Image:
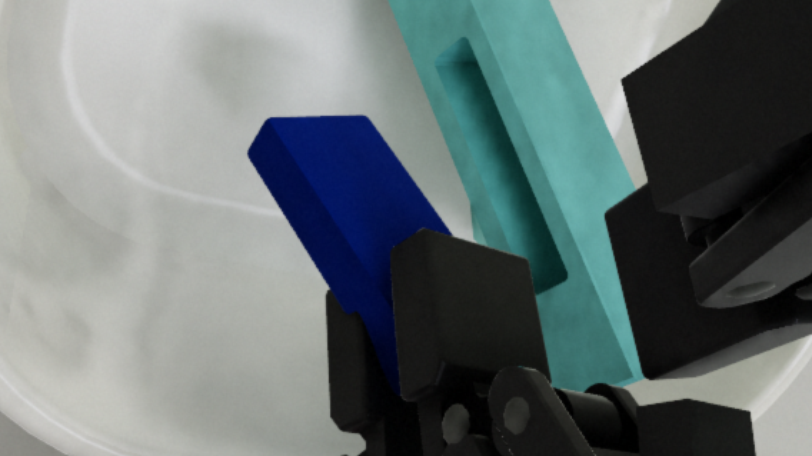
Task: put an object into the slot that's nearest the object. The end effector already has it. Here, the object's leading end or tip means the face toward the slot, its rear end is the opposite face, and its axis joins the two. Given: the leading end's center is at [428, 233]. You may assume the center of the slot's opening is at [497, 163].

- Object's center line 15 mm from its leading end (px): [352, 245]
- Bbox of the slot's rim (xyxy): [432, 33, 570, 298]
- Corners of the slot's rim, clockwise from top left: [432, 60], [465, 33], [570, 278], [530, 298]
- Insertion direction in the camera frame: [0.70, -0.06, 0.71]
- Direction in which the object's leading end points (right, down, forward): [0.69, -0.06, 0.72]
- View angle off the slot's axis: 39°
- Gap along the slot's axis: 18 mm
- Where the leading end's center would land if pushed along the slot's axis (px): [507, 220]
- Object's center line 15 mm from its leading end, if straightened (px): [352, 245]
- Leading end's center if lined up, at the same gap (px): [418, 170]
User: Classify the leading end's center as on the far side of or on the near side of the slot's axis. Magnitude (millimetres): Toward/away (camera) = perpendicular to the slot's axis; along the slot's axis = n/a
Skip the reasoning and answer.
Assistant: Near side, 1 mm
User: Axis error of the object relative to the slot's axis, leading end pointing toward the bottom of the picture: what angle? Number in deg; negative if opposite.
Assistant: 0
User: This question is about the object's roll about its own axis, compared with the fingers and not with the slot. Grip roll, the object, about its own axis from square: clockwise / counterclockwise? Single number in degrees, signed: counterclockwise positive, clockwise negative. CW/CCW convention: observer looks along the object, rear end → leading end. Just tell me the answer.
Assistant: 16
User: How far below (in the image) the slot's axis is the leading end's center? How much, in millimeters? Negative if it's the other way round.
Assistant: 9
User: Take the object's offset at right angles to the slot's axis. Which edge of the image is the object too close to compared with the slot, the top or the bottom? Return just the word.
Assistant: bottom
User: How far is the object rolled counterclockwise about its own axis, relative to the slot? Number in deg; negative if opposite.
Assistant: 17
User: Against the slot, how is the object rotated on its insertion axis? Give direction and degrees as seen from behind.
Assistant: Anticlockwise 17°
